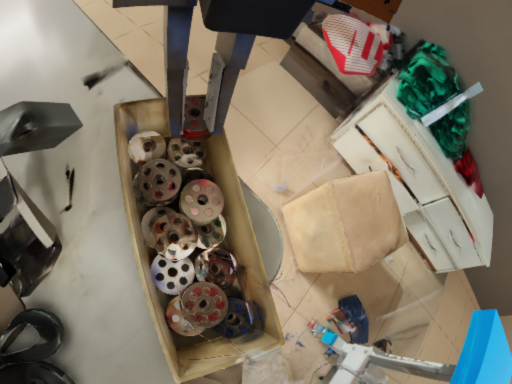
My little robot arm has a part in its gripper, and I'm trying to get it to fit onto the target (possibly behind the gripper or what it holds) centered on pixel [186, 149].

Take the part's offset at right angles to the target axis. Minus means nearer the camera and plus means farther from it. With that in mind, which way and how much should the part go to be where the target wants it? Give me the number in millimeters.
-6.1 mm
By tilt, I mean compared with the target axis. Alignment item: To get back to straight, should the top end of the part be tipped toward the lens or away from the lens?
The top end should be tipped 7° toward the lens.
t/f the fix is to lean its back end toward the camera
true
